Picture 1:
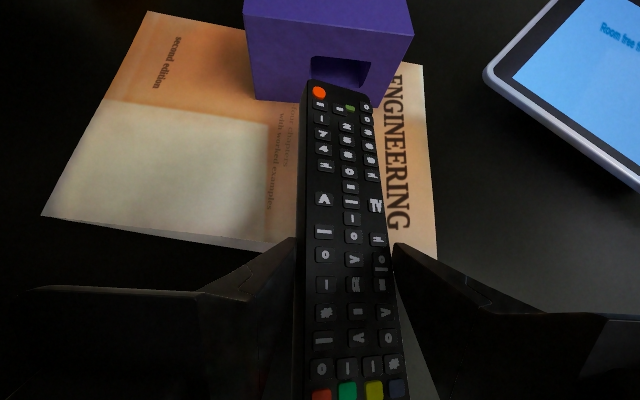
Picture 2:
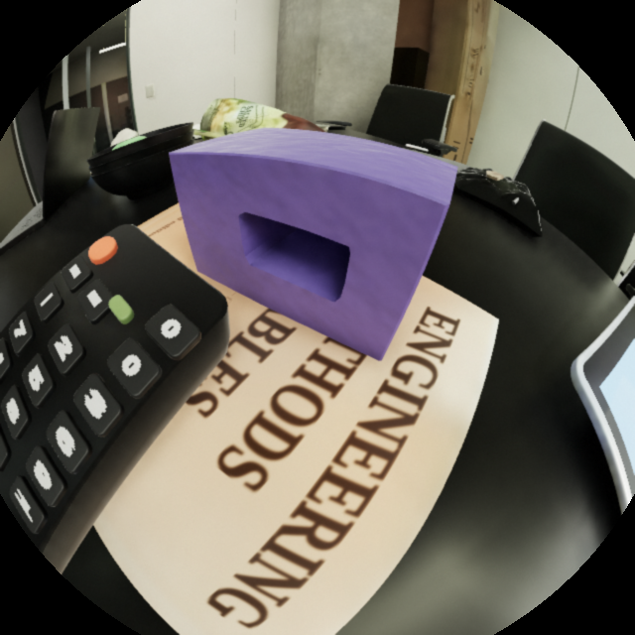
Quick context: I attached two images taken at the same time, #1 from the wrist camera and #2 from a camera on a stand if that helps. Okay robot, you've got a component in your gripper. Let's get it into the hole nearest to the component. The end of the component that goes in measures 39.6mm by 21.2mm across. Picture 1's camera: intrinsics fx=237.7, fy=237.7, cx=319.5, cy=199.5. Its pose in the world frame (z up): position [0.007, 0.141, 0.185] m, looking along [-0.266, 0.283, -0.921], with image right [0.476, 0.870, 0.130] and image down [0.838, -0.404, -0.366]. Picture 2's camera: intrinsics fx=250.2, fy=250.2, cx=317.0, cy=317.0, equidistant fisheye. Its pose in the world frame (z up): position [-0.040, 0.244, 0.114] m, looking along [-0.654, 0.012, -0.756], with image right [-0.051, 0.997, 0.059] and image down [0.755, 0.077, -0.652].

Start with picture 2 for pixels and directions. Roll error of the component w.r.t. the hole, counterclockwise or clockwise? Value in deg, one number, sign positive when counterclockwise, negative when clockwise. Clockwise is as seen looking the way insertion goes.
-13
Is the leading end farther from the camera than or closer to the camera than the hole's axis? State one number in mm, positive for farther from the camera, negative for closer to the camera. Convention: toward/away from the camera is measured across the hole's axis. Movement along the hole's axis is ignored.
-2.7
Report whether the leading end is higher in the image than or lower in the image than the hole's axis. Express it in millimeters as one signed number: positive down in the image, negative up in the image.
-13.2
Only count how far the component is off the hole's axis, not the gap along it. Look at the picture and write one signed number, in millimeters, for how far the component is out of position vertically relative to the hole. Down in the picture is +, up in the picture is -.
-13.2 mm
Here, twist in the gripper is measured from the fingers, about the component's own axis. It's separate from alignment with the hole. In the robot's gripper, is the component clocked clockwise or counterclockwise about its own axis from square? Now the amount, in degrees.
Clockwise, 20°
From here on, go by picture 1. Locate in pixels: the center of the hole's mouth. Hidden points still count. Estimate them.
(338, 73)
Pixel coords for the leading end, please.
(333, 97)
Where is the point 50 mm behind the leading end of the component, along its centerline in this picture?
(337, 173)
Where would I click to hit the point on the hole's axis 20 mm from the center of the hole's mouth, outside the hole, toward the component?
(340, 95)
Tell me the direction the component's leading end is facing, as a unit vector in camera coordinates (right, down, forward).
[-0.02, -0.94, 0.35]
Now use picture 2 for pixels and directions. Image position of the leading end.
(177, 279)
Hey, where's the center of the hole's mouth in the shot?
(287, 255)
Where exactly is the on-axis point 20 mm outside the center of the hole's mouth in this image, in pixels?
(245, 292)
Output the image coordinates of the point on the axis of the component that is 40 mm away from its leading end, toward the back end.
(54, 404)
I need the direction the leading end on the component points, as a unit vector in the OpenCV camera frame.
[0.51, -0.64, 0.57]
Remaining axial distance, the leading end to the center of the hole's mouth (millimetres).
33.6 mm
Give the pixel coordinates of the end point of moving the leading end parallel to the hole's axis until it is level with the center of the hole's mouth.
(268, 217)
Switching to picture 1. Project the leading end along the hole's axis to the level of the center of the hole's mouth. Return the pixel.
(331, 56)
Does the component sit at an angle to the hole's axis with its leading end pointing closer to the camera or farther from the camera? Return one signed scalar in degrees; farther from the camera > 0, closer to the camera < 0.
-1
